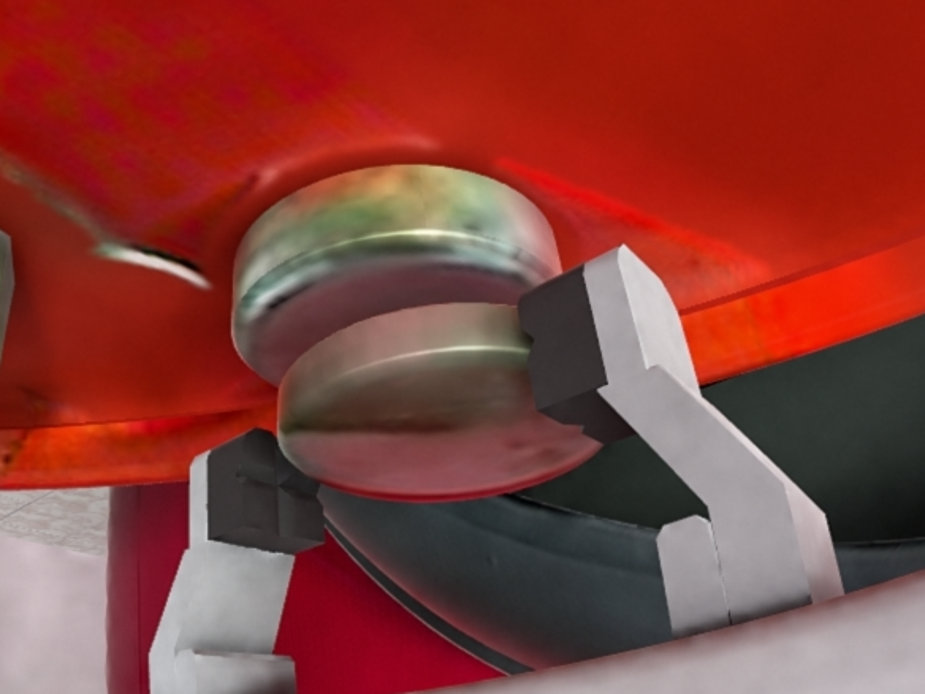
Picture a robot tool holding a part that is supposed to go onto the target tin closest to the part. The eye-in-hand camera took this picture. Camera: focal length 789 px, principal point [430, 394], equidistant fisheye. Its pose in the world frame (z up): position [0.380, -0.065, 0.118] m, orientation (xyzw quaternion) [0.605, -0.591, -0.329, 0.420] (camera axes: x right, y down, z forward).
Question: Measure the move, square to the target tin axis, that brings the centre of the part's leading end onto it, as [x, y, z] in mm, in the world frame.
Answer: [-1.2, 6.3, 0.0]

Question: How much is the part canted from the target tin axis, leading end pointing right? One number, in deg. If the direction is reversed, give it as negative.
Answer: +1

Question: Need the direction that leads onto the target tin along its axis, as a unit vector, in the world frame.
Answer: [0.00, 0.00, -1.00]

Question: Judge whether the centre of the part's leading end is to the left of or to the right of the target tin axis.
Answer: right

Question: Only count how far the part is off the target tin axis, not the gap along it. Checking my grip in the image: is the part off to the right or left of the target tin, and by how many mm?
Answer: Right, 6.4 mm

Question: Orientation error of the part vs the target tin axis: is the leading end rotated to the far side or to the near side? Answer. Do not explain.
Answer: far side
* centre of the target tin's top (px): [402, 339]
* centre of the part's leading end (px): [447, 395]
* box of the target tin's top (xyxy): [232, 238, 568, 410]
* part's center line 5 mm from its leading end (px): [450, 424]
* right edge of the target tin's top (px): [569, 321]
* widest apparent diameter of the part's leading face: 337 px
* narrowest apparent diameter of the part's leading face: 162 px
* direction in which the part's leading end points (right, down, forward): [-0.07, -0.88, 0.47]
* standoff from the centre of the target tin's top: 11.5 mm
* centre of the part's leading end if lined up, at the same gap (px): [408, 401]
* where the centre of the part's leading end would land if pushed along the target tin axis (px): [440, 333]
